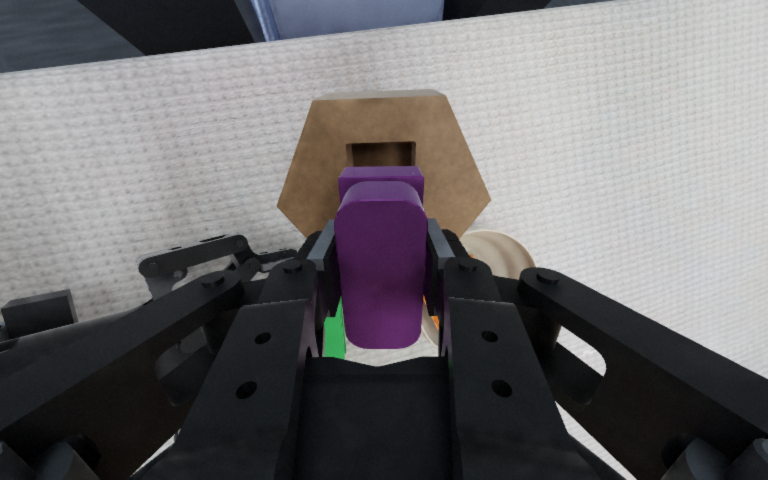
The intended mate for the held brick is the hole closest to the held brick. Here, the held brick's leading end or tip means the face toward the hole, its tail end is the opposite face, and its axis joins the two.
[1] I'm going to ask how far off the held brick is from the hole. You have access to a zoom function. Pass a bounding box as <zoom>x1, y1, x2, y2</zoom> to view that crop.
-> <zoom>270, 90, 520, 340</zoom>
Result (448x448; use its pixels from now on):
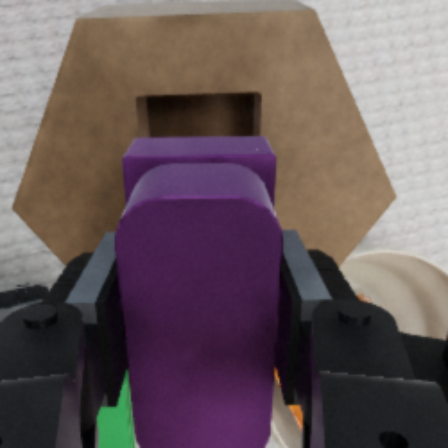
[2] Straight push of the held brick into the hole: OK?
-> Not yet. Swing the held brick's tail end 7 degrees away from the camera, pivoting on its leading end. Then push it straight in.
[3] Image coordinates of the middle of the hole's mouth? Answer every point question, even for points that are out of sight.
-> (202, 203)
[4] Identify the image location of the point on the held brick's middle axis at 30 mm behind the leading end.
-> (201, 323)
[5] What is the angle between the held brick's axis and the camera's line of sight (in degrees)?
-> 26 degrees
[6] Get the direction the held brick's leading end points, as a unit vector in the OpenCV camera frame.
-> [0.00, -0.45, 0.89]
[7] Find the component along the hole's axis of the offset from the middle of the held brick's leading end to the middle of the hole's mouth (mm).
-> 33.5 mm
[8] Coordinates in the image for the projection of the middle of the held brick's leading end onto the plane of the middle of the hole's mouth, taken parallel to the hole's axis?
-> (202, 203)
